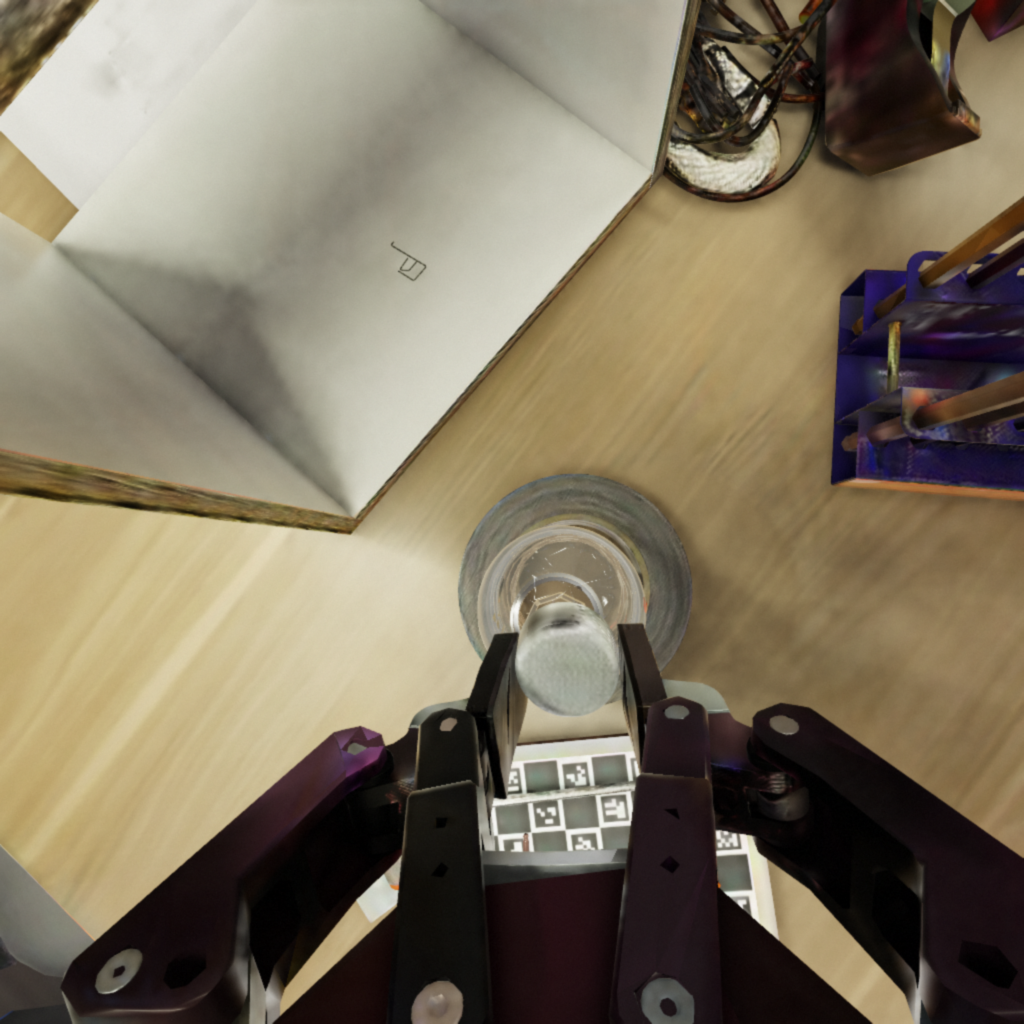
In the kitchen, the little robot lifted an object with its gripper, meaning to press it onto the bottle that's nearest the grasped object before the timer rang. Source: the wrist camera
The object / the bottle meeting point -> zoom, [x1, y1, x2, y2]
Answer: [470, 530, 660, 720]
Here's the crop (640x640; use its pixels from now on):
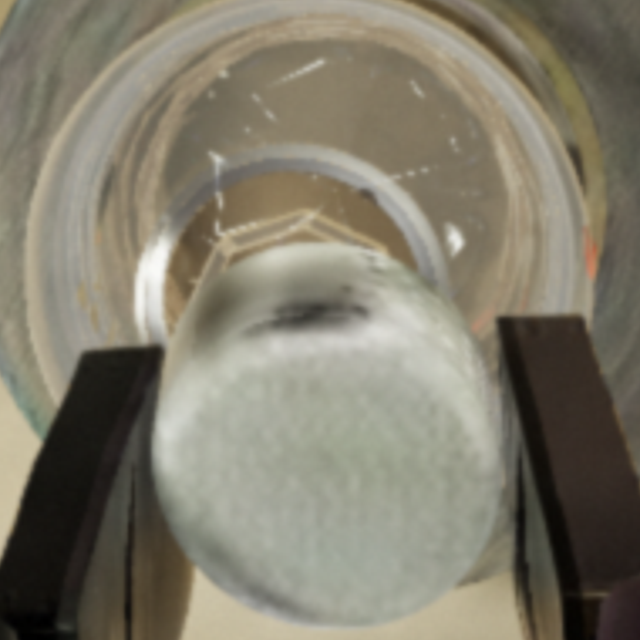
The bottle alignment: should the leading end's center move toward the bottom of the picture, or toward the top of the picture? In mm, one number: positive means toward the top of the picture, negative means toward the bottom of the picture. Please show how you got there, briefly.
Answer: Leading end at (327, 399), bottle at (298, 333)
Gap along the axis ≈ 24.2 mm
Pushed straight on, it lands at (331, 361)
Its miss has a component of 27.8 px toward the bottom of the picture
Scale that way ≈ 11.33 px/mm
Offset = 27.8 / 11.33 = 2.5 mm
Final answer: 2.5
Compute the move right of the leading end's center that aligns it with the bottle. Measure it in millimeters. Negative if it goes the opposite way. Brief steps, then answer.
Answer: Leading end at (327, 399), bottle at (298, 333)
Gap along the axis ≈ 24.2 mm
Pushed straight on, it lands at (331, 361)
Its miss has a component of 32.3 px right
Scale that way ≈ 11.22 px/mm
Offset = 32.3 / 11.22 = 2.9 mm
Final answer: -2.9
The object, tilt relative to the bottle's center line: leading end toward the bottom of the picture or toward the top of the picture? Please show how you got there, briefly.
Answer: Leading end at (327, 399)
10 mm back along its center line: (322, 464)
If it were straight, that would be at (324, 418)
The difference has a component of 47.8 px toward the bottom of the picture
At about 13.92 px/mm, that's 47.8 / 13.92 = 3.4 mm
Its tail end leans asin(3.4 / 10) = 20° that way, so its leading end points toward the top of the picture
Final answer: up
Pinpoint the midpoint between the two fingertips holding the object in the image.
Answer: (336, 438)
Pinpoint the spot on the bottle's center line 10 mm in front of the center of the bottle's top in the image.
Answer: (295, 346)
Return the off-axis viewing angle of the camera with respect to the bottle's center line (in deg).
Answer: 6 degrees
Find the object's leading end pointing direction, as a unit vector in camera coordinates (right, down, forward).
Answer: [0.12, -0.27, 0.96]
